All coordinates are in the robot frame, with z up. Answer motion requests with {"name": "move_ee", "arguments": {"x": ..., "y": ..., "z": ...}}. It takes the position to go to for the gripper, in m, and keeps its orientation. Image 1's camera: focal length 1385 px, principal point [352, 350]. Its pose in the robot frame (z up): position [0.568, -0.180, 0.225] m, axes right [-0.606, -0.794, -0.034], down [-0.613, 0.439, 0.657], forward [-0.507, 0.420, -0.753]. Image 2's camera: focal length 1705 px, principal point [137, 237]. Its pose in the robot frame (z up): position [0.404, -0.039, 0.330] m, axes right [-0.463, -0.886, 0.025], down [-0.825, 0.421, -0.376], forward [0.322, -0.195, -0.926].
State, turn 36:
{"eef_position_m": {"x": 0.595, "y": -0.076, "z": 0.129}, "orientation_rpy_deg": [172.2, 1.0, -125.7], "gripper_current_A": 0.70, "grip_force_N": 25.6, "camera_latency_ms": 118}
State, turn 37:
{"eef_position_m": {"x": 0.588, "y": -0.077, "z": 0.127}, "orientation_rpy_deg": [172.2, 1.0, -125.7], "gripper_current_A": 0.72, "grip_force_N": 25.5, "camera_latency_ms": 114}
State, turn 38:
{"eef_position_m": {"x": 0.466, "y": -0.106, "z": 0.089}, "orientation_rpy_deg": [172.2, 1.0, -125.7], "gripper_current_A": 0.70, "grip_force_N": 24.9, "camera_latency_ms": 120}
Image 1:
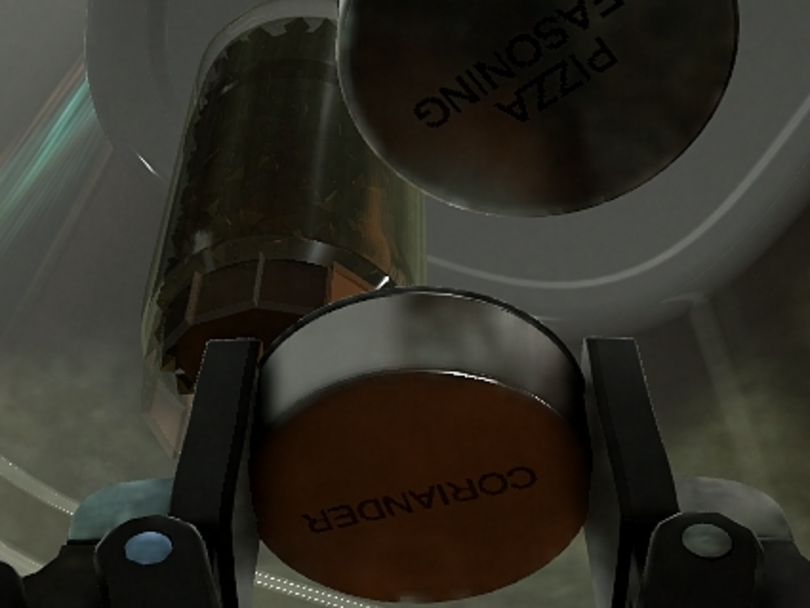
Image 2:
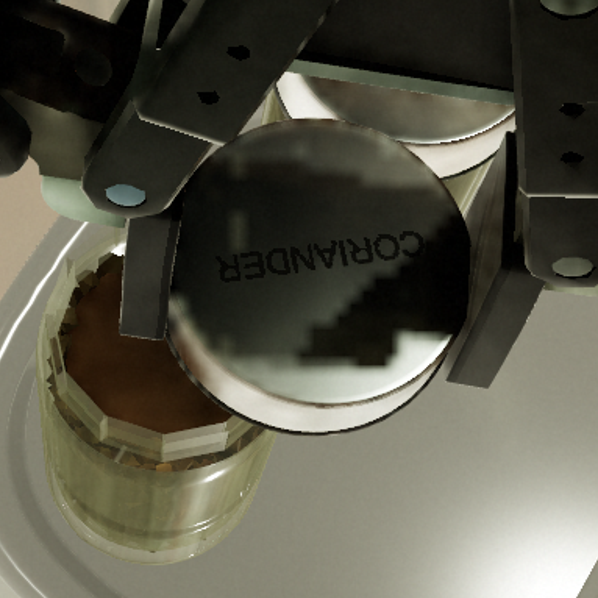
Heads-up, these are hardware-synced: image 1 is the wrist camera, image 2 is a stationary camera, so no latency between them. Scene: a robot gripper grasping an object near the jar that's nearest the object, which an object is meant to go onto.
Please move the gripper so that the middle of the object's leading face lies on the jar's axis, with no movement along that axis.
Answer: {"name": "move_ee", "arguments": {"x": 0.473, "y": -0.087, "z": 0.089}}

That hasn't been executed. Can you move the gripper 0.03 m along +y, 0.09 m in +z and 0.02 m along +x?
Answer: {"name": "move_ee", "arguments": {"x": 0.486, "y": -0.076, "z": 0.179}}

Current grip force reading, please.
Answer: 24.9 N
